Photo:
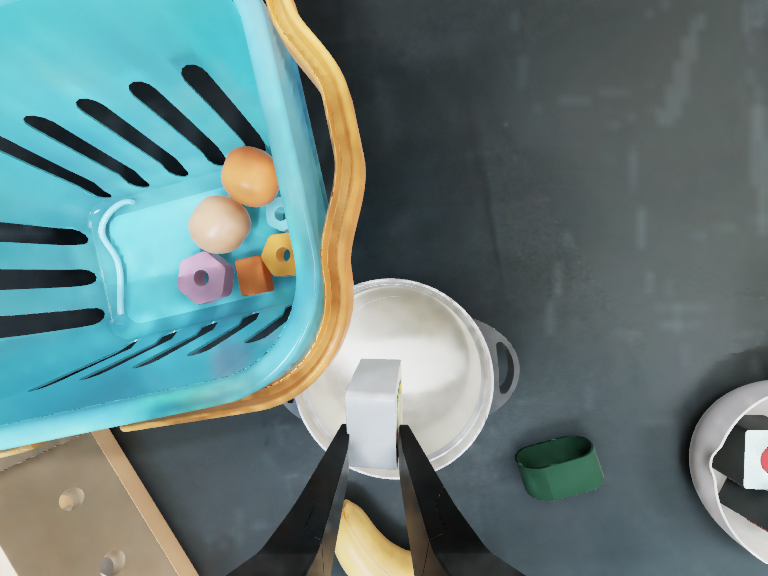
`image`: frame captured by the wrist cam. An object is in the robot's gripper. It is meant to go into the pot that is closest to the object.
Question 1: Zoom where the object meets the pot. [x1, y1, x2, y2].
[210, 130, 630, 550]
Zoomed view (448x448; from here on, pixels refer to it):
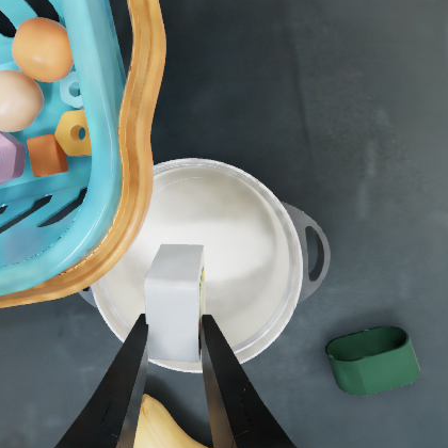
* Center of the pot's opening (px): (192, 266)
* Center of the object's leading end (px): (183, 276)
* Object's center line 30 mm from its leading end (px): (174, 314)
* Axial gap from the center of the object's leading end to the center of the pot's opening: 9.8 mm
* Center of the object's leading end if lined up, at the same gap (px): (190, 272)
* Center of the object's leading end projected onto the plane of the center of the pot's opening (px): (185, 270)
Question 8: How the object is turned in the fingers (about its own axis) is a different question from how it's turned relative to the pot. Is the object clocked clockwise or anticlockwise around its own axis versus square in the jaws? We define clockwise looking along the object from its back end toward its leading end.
Anticlockwise
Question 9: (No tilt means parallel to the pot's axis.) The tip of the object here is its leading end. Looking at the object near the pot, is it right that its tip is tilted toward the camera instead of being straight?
Yes
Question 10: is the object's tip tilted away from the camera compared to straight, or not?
no
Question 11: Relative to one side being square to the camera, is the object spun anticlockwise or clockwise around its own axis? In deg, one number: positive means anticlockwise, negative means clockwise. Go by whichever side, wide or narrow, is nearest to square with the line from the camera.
15
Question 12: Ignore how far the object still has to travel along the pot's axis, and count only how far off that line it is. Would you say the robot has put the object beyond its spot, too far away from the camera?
Yes
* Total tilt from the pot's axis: 11°
